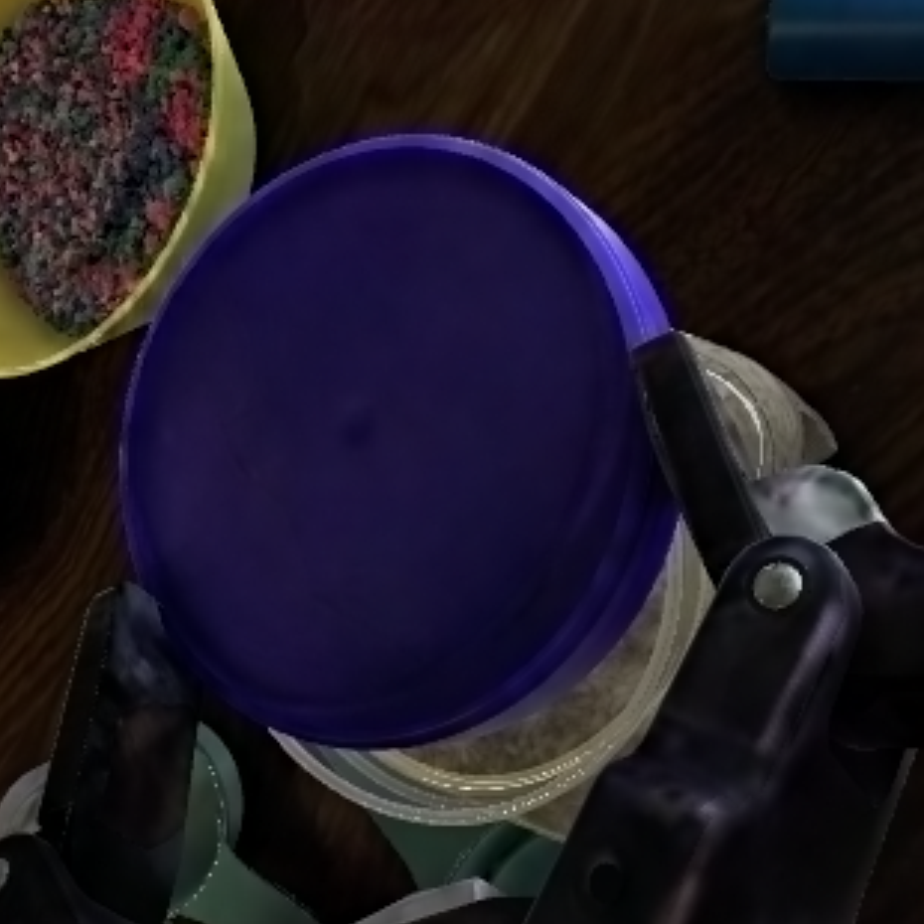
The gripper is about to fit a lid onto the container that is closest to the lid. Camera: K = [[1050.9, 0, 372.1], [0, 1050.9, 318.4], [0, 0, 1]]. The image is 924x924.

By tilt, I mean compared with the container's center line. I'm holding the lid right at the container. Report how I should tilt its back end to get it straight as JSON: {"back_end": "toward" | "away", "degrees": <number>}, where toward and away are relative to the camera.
{"back_end": "toward", "degrees": 2}
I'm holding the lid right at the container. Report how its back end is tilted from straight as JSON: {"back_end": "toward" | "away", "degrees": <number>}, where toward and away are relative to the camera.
{"back_end": "away", "degrees": 2}
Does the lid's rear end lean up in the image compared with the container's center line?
yes
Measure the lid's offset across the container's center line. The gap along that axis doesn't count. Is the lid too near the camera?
Yes
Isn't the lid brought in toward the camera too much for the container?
Yes
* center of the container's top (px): (418, 545)
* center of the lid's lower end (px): (400, 434)
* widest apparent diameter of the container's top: 537 px
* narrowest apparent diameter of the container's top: 471 px
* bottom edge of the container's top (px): (414, 825)
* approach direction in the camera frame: [0.46, 0.15, 0.88]
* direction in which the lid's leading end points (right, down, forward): [0.49, 0.24, 0.84]
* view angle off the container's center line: 25°
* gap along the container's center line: 10.0 mm
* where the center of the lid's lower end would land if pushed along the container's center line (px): (425, 437)
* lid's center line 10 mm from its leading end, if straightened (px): (372, 431)
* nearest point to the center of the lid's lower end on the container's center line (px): (392, 547)
